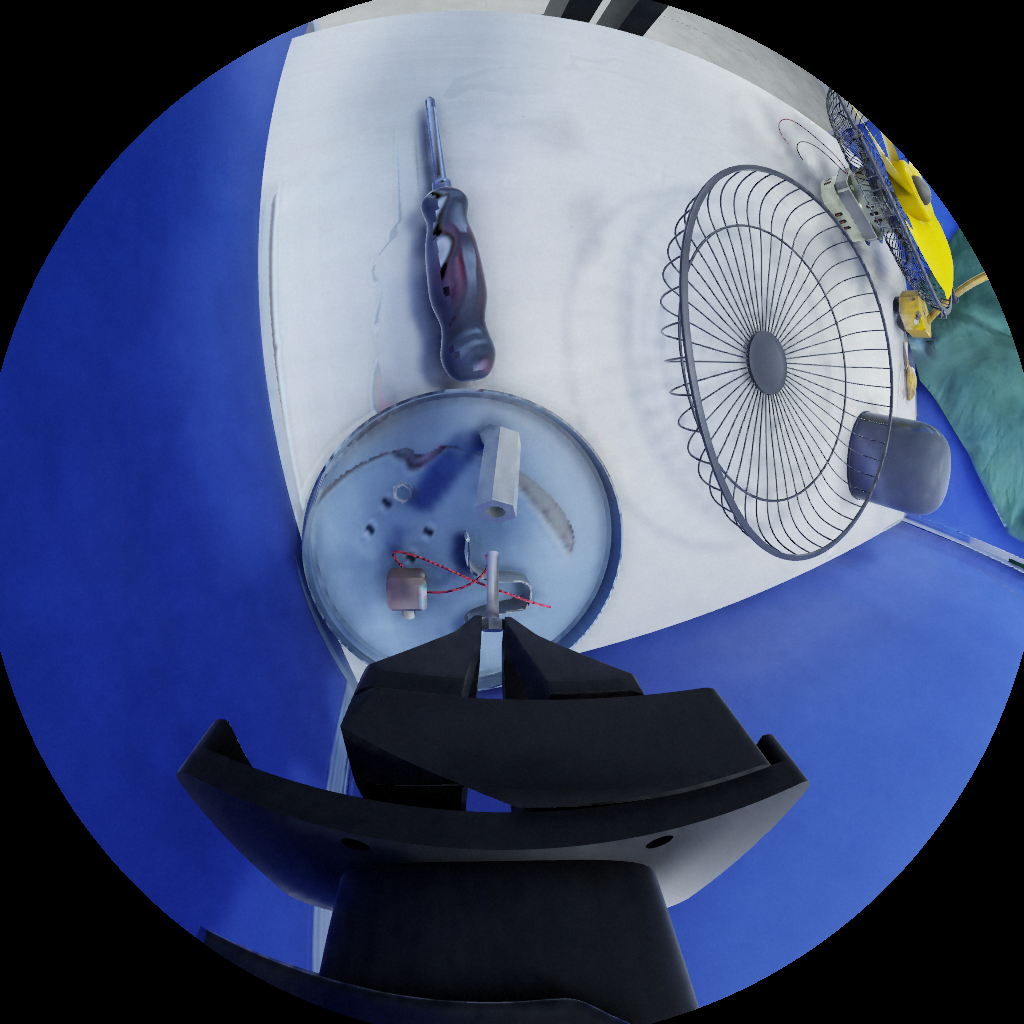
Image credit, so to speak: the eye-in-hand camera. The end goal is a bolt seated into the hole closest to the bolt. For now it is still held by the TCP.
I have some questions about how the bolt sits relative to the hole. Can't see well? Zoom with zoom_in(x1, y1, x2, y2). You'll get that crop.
zoom_in(410, 460, 600, 650)
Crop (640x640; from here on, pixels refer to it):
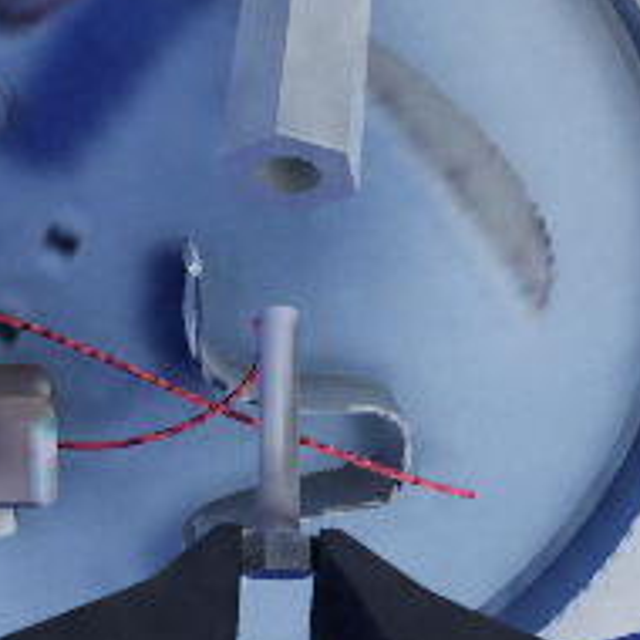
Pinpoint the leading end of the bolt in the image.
(278, 312)
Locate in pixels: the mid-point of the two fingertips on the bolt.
(276, 575)
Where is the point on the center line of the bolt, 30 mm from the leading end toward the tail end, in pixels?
(279, 565)
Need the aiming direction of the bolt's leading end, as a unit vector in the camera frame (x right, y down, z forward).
[-0.02, -0.90, 0.44]
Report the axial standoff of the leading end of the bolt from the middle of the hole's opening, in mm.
19 mm
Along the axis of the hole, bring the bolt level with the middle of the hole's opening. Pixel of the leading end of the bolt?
(292, 176)
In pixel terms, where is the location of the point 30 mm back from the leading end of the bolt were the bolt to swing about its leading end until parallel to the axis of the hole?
(255, 558)
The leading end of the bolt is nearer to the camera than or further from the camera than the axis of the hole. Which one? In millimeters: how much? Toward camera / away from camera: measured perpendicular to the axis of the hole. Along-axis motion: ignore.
0 mm
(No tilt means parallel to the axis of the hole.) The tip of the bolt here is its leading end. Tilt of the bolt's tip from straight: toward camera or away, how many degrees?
Toward, 7°
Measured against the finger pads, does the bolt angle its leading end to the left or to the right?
left
